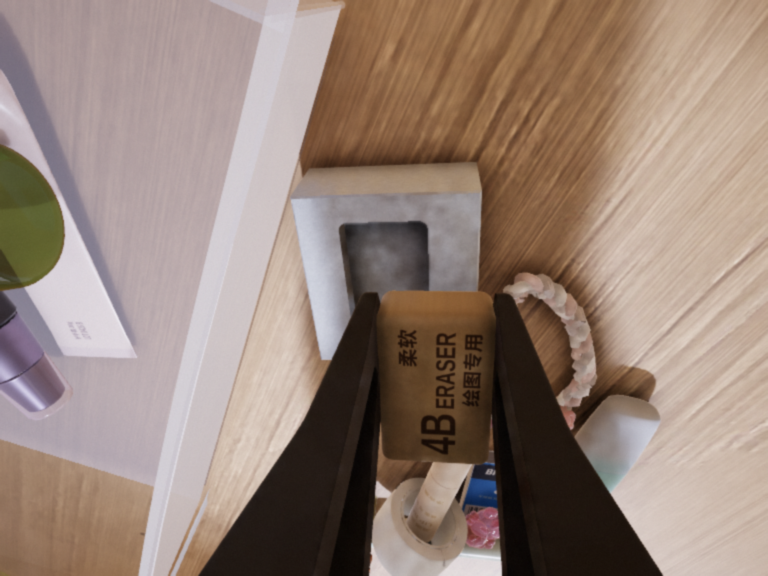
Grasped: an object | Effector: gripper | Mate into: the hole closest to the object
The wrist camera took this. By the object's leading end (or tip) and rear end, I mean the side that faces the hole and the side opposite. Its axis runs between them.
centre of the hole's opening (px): (387,281)
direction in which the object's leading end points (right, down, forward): [0.12, -0.38, 0.92]
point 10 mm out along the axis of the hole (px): (383,299)
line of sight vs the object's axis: 31 degrees
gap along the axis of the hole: 36.3 mm
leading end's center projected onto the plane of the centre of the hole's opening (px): (437,282)
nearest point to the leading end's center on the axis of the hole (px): (373,359)
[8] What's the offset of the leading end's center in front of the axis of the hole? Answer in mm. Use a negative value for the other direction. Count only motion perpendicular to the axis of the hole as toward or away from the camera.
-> 1.2
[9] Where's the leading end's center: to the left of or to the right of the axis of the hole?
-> right
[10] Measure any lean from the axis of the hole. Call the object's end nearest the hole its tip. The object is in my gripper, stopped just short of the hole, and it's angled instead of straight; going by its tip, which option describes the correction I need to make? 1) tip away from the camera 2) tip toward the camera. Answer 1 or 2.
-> 2
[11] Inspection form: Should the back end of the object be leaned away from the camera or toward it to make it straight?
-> The back end should be leaned 10° away from the camera.
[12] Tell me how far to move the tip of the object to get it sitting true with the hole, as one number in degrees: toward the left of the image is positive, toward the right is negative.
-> 2°
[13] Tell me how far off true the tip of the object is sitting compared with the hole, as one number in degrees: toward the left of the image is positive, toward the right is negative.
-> -2°
